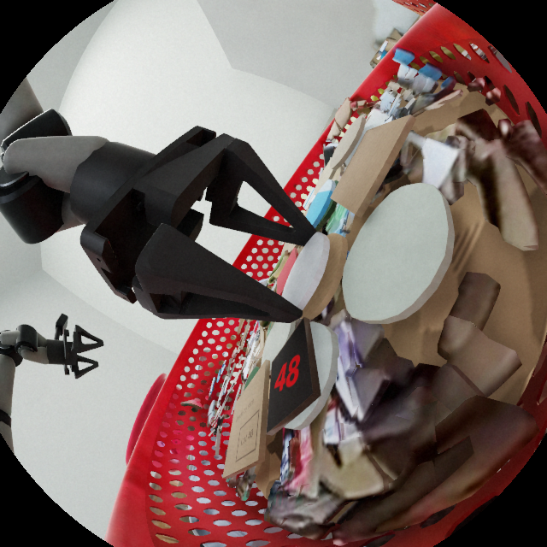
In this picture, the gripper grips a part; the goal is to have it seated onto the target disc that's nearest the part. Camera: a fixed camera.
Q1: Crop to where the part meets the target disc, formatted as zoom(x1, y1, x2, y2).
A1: zoom(230, 170, 430, 370)
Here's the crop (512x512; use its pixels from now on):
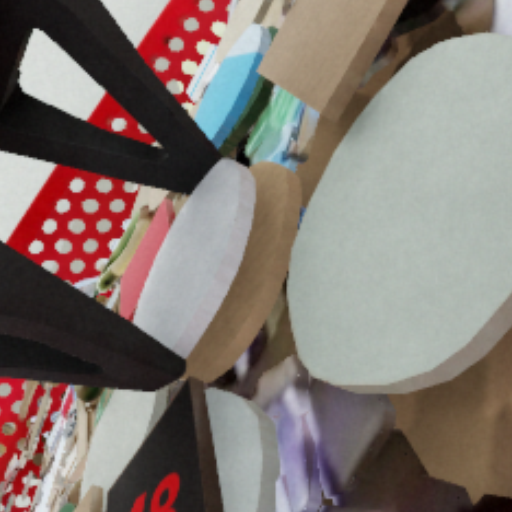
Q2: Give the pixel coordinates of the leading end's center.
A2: [195, 267]
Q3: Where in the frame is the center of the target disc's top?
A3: [219, 268]
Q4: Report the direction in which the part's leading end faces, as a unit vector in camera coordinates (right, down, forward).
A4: [0.90, 0.41, 0.15]
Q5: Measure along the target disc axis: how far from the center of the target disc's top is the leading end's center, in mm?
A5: 6 mm
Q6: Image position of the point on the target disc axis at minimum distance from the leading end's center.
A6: [196, 257]
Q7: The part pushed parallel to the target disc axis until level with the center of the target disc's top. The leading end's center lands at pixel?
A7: [218, 278]
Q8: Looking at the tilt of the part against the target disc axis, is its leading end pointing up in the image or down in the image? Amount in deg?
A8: 0°
